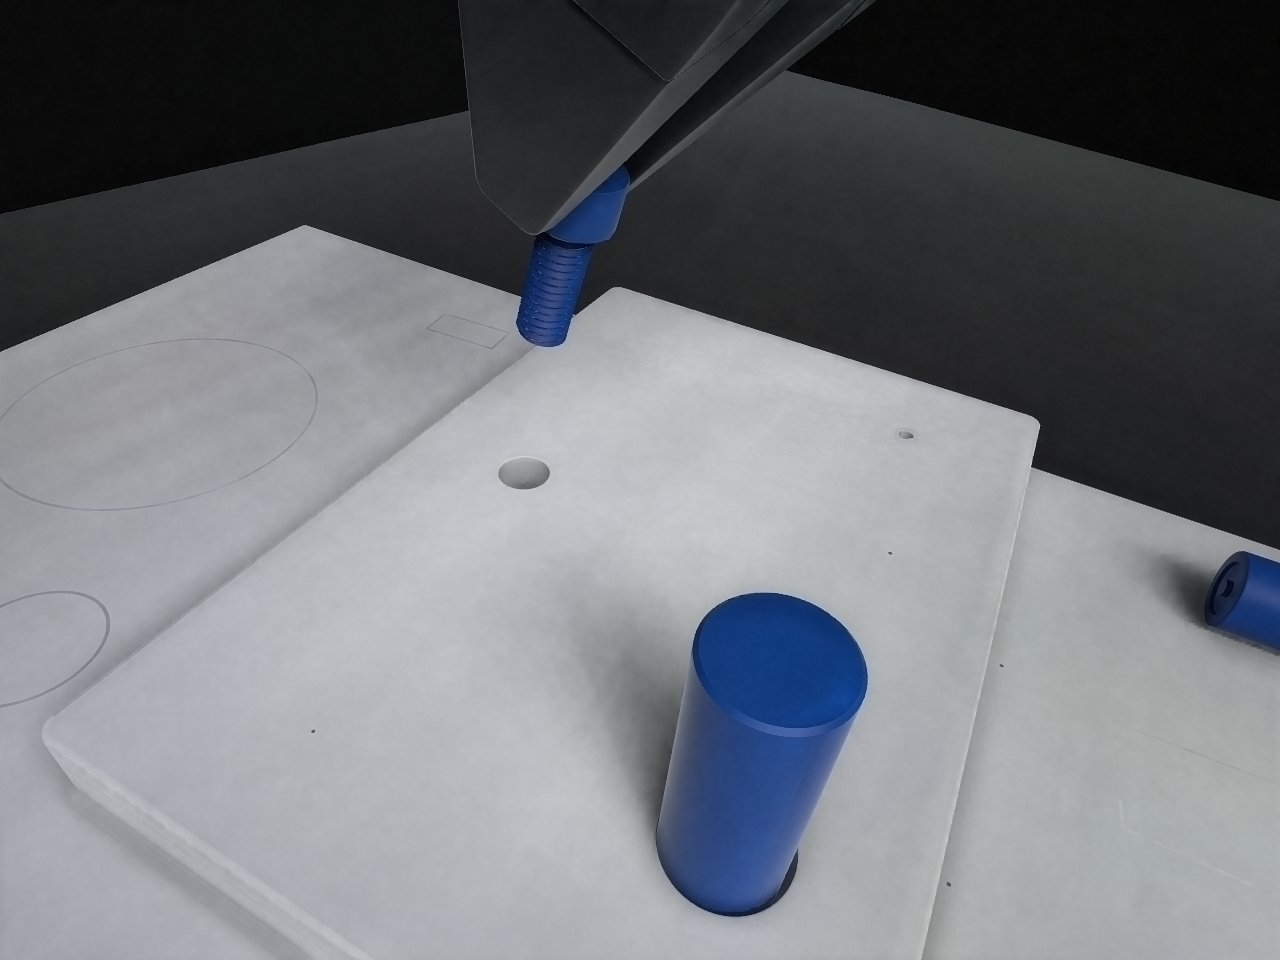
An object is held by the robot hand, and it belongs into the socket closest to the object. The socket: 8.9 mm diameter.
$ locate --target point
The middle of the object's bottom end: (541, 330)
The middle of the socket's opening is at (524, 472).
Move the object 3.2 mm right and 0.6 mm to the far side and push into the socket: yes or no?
No. That move goes the wrong way. Tilt the object's tail end 11 degrees left and 10 degrees to the far side, pivoting on its leading end. Move the object 3.2 mm left and 0.6 mm to the far side. Then push it straight in.
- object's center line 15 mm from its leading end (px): (561, 249)
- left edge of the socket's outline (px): (498, 472)
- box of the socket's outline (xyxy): [499, 456, 549, 488]
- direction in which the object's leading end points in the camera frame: [-0.28, 0.64, 0.72]
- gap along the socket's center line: 29.4 mm
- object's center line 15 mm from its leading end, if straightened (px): (540, 238)
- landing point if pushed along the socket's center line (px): (541, 474)
